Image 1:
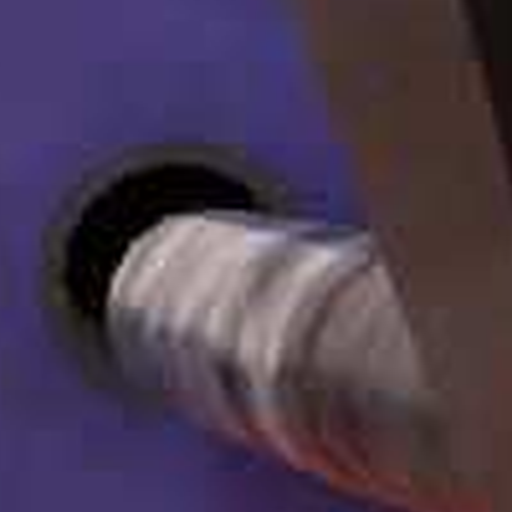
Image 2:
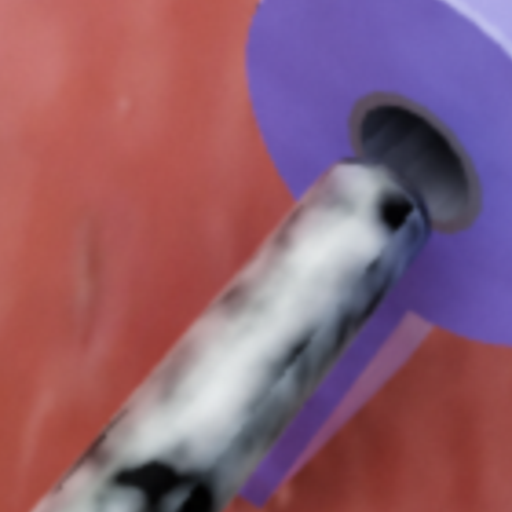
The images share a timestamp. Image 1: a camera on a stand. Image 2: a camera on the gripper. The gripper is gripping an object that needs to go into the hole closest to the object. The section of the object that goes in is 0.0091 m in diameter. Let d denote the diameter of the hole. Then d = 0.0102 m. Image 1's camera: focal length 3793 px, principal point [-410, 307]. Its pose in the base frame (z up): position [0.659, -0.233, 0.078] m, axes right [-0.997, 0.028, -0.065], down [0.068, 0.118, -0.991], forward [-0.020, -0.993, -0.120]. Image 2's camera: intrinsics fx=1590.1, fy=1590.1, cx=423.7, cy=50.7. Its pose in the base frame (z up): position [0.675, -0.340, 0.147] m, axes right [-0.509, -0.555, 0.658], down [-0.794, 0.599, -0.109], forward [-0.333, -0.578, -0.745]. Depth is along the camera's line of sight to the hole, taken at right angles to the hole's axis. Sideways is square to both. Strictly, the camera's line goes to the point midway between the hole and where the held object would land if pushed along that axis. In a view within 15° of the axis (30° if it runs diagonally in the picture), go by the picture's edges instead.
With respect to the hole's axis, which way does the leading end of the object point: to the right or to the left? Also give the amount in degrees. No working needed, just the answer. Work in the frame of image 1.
Left, 6°
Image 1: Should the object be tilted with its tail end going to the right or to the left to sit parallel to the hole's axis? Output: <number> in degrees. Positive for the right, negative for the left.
-6
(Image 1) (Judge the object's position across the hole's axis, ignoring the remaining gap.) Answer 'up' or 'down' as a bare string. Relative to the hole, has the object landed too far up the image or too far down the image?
down
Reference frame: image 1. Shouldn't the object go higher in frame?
Yes
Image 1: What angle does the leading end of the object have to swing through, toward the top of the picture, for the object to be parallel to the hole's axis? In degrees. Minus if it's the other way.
+4
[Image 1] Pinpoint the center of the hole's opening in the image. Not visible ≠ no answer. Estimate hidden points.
[177, 277]
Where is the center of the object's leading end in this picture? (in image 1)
[204, 311]
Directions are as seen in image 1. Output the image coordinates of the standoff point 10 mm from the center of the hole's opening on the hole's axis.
[192, 304]
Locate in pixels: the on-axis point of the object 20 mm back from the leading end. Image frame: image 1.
[299, 338]
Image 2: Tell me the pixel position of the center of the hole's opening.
[413, 163]
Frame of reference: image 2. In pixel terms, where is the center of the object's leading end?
[385, 196]
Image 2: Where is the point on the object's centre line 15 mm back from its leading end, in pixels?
[270, 338]
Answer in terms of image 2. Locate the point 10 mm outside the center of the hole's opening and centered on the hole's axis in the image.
[326, 241]
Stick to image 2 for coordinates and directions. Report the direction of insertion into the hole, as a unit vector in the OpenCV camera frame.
[0.61, -0.50, 0.61]
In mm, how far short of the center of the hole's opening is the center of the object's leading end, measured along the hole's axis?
2.8 mm
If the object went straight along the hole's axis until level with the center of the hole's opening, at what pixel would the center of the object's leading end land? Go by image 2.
[408, 175]
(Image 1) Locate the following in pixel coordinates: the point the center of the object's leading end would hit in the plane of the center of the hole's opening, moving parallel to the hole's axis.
[200, 303]
